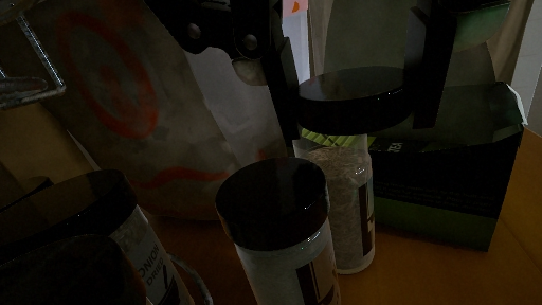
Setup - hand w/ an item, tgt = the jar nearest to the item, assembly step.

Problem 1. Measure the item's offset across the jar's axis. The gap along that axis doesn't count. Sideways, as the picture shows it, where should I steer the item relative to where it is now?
Further left
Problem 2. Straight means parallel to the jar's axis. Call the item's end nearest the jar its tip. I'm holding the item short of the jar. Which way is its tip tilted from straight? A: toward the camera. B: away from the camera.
B
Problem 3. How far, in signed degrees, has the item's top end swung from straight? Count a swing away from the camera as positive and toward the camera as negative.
-4.2°
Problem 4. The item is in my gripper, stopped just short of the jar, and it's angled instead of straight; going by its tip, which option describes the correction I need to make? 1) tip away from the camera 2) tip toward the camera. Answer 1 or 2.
2
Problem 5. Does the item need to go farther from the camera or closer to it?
Farther from the camera, by 19.4 mm.
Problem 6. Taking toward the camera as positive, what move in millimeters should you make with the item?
-19.4 mm
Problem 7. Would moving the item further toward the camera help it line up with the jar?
No
